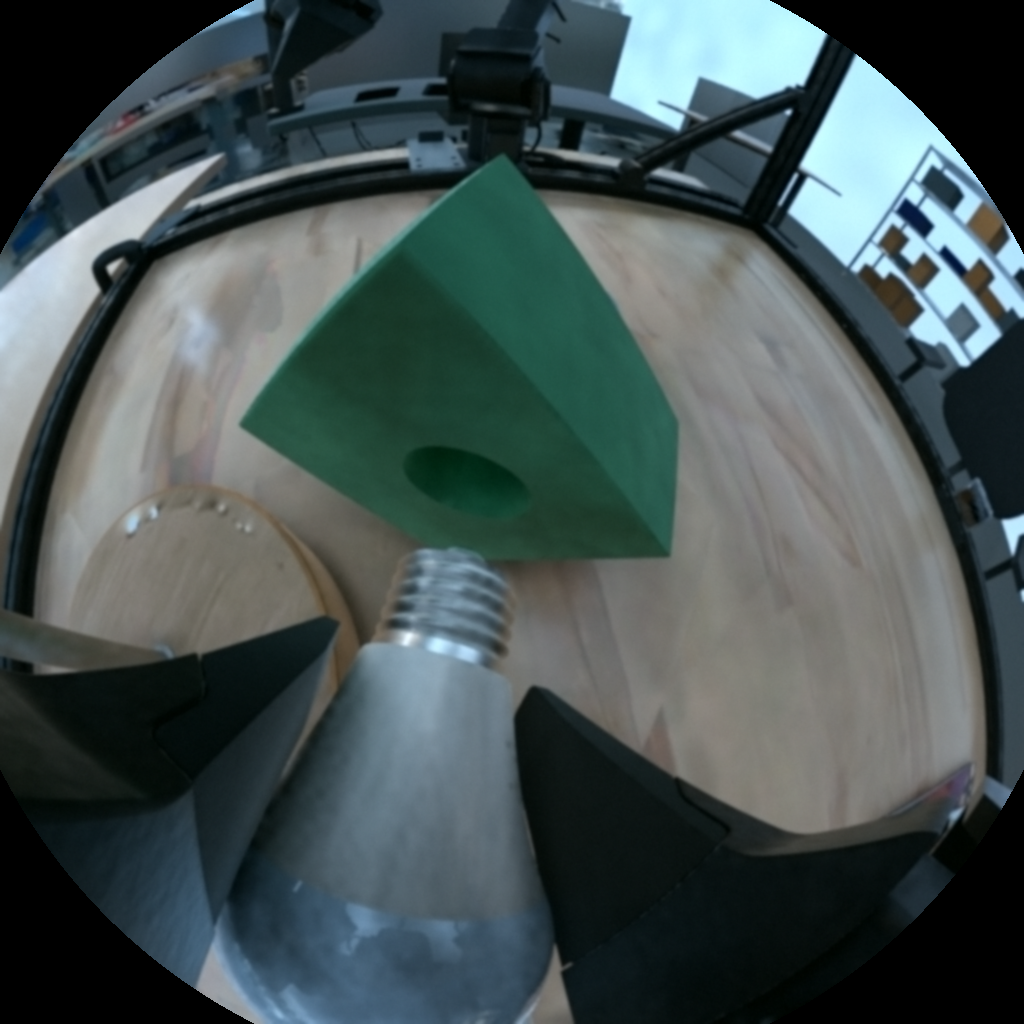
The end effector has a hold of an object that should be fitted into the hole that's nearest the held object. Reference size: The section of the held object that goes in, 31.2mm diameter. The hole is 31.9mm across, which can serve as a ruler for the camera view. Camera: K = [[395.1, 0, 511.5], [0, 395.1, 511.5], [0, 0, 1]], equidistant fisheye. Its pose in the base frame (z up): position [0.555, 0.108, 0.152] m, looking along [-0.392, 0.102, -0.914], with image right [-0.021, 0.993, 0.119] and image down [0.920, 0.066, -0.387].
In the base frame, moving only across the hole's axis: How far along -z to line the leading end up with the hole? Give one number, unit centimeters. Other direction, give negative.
-0.12
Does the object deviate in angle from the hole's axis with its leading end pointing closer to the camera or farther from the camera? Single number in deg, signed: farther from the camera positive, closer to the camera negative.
14.4
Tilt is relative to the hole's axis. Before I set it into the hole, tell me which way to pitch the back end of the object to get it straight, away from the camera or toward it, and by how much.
Away from the camera by 14.4°
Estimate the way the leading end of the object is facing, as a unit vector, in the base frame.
[-0.96, 0.16, -0.24]
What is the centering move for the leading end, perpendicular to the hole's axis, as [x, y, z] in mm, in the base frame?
[-1.1, -4.5, 1.2]
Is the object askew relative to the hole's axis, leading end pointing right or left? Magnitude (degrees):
2.2 degrees left
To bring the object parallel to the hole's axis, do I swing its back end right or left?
Left
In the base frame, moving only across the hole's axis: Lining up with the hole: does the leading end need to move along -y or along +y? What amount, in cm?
0.45 cm -y
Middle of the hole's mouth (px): x=465, y=486
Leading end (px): x=465, y=554
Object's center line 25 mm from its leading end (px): x=437, y=660
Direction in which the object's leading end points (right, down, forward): [0.15, -0.77, 0.61]
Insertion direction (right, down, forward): [0.25, -0.88, 0.41]
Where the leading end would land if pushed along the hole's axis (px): x=484, y=494
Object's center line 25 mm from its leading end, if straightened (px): x=431, y=662
